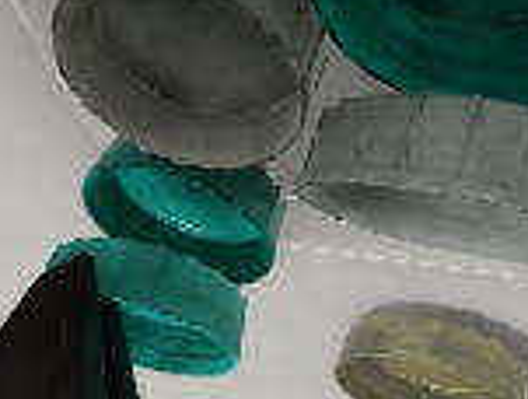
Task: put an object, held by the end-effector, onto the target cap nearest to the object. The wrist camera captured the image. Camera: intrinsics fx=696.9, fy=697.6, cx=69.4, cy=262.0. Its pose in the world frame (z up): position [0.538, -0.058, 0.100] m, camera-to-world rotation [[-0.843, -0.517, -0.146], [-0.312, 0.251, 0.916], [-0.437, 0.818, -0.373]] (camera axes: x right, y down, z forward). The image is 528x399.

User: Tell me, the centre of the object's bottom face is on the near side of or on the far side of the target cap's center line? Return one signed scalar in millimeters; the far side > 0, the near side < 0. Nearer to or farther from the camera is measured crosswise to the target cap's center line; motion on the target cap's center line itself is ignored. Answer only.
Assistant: +0.2
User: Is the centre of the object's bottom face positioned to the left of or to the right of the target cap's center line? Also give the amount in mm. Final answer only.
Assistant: left, 0.1 mm
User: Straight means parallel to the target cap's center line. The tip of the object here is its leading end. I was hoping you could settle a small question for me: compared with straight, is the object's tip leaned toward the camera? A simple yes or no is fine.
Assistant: Yes
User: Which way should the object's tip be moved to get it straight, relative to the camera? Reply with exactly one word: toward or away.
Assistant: away
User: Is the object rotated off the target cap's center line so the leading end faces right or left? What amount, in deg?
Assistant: left, 9°
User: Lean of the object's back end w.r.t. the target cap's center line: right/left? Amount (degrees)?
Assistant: right, 9°
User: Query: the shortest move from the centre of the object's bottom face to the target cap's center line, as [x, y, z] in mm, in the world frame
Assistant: [-0.1, -0.2, 0.0]
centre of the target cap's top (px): [173, 230]
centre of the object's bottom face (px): [147, 281]
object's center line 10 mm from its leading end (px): [134, 329]
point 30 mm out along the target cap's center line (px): [111, 359]
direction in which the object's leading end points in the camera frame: [0.29, -0.89, 0.35]
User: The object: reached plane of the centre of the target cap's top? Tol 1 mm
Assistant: no
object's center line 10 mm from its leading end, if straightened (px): [126, 325]
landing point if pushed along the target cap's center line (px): [172, 230]
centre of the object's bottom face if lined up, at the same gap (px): [148, 281]
